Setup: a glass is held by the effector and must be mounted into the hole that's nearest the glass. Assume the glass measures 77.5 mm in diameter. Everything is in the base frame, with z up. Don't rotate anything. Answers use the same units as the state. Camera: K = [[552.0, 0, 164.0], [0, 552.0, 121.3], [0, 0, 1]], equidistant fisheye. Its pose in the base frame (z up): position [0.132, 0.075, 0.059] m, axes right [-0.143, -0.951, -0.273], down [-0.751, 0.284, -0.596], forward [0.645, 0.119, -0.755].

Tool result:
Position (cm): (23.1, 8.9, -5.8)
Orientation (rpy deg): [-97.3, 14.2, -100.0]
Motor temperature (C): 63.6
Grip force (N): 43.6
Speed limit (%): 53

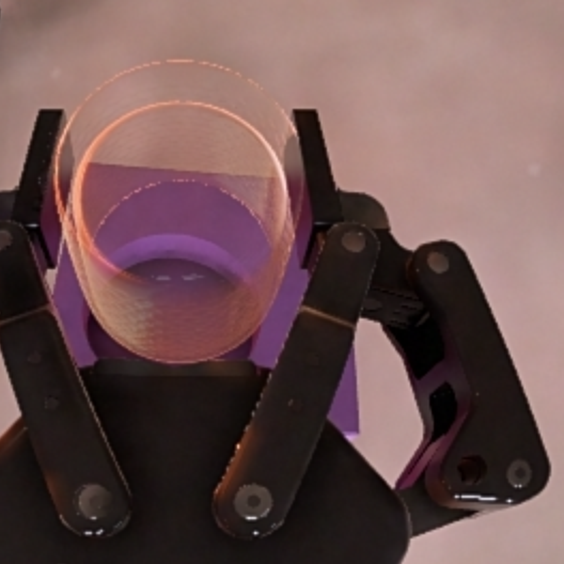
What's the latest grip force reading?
43.6 N
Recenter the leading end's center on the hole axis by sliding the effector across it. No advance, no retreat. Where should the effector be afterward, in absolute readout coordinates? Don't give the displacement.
(22.8, 9.1, -5.7)
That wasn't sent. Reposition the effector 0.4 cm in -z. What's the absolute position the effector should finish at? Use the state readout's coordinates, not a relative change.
(23.1, 8.9, -6.2)
